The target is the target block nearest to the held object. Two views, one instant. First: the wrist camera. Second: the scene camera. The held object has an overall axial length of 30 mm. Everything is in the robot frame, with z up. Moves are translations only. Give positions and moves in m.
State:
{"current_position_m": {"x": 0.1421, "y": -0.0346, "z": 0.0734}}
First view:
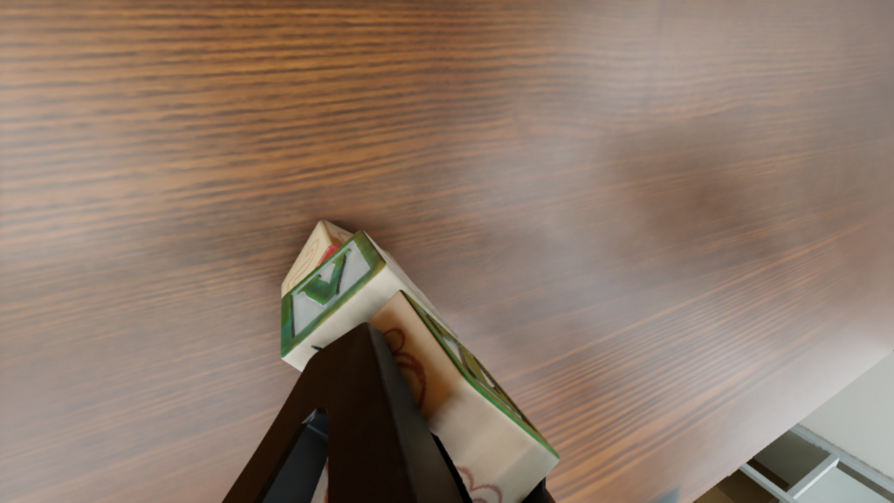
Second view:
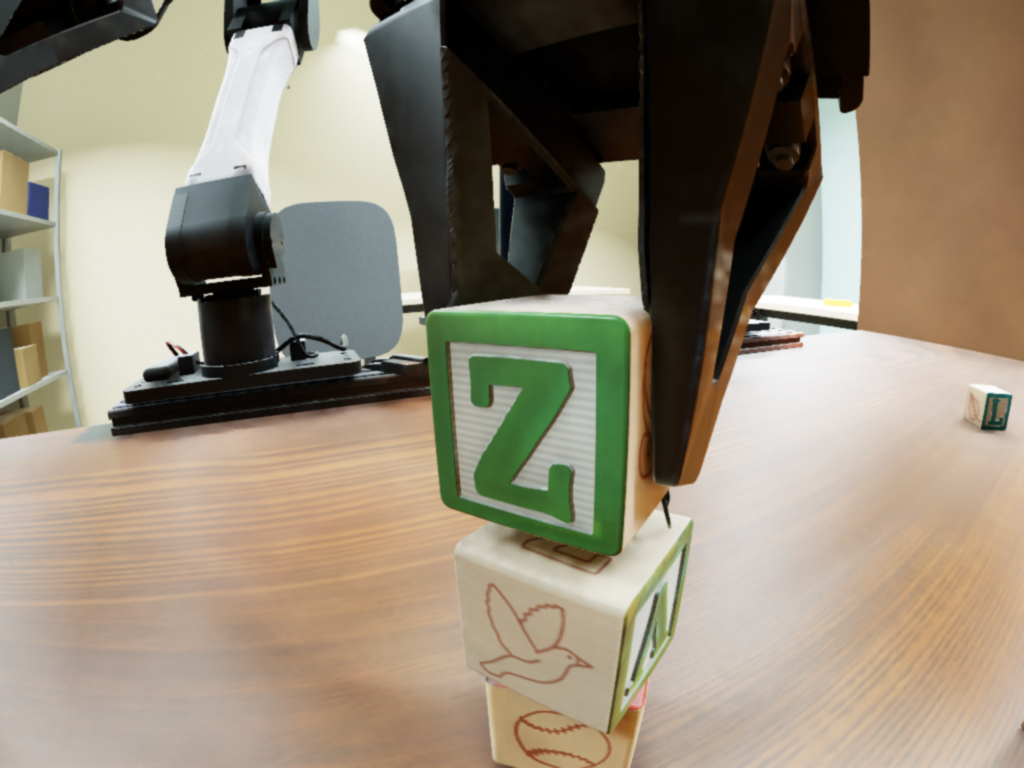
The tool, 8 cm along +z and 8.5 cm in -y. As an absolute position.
{"x": 0.1421, "y": -0.1196, "z": 0.1534}

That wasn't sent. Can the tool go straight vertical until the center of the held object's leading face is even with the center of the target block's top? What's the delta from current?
{"x": 0.0000, "y": 0.0000, "z": -0.0066}
